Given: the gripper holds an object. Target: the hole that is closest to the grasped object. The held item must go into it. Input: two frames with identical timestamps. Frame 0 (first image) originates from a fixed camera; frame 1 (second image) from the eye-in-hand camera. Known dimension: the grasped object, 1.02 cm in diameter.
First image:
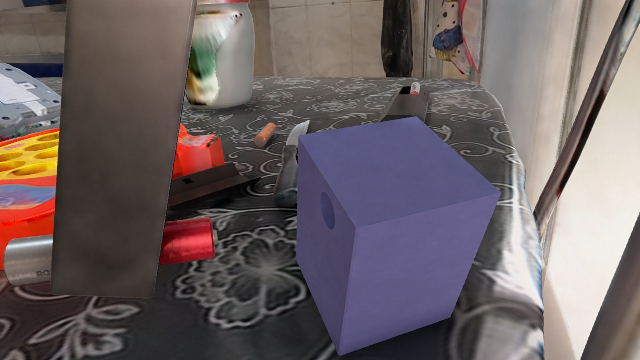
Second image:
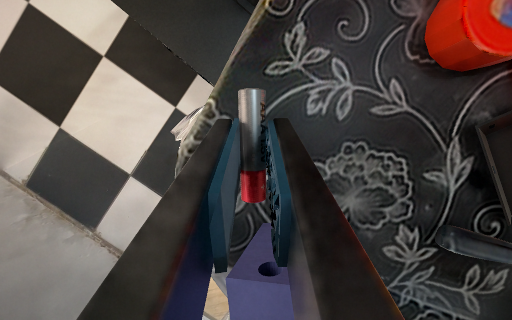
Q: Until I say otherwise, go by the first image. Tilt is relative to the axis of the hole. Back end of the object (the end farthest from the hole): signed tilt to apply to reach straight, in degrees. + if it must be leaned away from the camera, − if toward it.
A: -2°

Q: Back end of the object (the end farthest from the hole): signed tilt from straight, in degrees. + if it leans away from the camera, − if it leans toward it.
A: 2°

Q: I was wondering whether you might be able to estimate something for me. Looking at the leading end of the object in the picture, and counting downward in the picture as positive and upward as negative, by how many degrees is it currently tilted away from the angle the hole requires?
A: +6°

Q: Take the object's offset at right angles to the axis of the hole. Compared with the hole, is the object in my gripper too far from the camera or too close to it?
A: It's too close to the camera.

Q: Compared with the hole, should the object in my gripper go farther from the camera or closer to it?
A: It should go farther from the camera.
